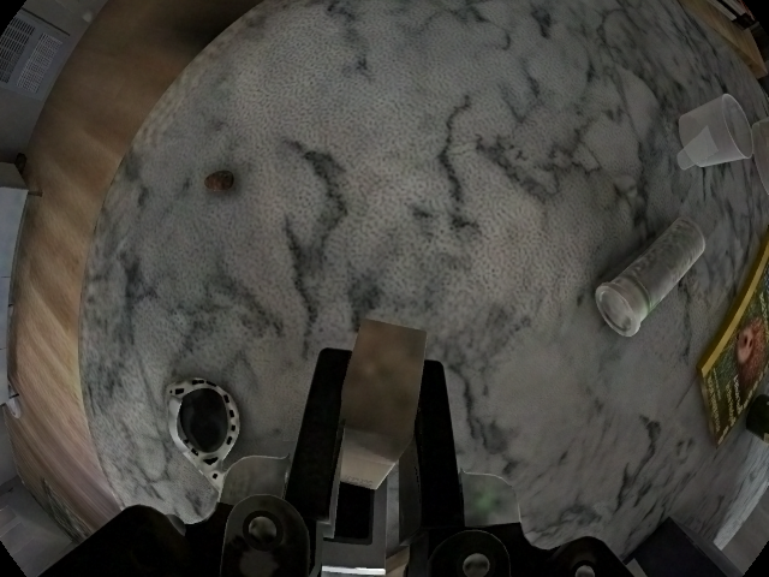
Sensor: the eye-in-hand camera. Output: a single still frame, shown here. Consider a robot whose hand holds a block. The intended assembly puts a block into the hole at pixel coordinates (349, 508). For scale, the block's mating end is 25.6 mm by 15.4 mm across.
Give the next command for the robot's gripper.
Swing the block's tail end 13 deg further from the camera, pivoting on its leading end. Roll it 9 deg anticlockwise, as seen from its tail end. Move the block 10 mm to the left and 16 mm nearer to the camera. Then slide it straight in.

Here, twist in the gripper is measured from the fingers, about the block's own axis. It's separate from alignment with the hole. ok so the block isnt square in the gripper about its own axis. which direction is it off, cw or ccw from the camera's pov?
cw

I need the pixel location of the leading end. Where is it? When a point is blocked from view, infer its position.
(364,457)

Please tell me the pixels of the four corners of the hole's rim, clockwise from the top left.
(333,479), (370,481), (368,538), (326,535)

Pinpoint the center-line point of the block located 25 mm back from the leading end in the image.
(366,442)

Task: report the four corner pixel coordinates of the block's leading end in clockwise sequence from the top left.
(353,425), (388,432), (376,490), (339,482)

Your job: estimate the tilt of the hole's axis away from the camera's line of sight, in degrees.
16 deg

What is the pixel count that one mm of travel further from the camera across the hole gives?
2.2

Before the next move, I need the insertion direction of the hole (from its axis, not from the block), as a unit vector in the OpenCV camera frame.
[0.00, 0.82, 0.57]

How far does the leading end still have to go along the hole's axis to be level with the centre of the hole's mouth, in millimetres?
15 mm
